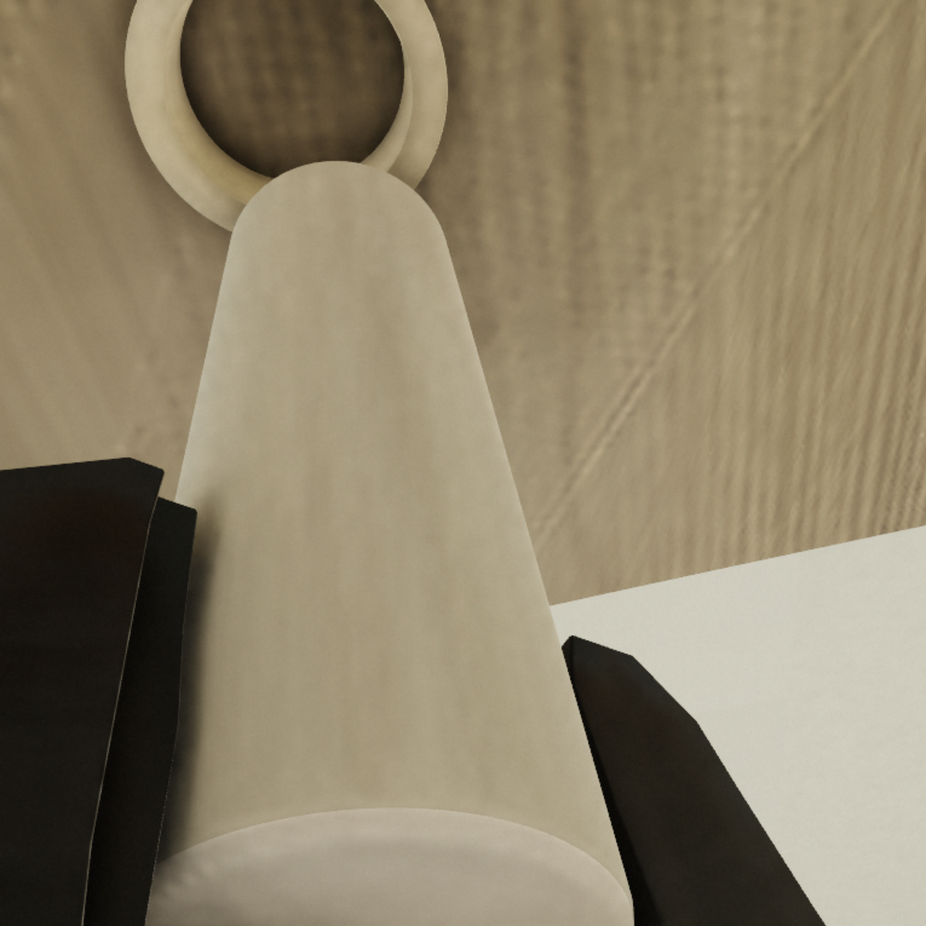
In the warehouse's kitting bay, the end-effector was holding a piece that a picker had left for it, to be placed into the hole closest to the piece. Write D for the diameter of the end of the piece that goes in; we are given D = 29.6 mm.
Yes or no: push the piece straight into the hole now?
No. Shift the piece 7.9 mm to the left and 19.2 mm toward the viewer. Then push it straight in.
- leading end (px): (340, 270)
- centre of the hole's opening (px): (289, 96)
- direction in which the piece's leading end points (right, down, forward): [-0.09, -0.59, 0.81]

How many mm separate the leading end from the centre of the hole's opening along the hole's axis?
Hard to tell from nearly end-on: probably 5 to 19 mm. A look from the side would help.
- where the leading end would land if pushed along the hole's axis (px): (340, 244)
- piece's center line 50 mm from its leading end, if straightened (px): (343, 493)
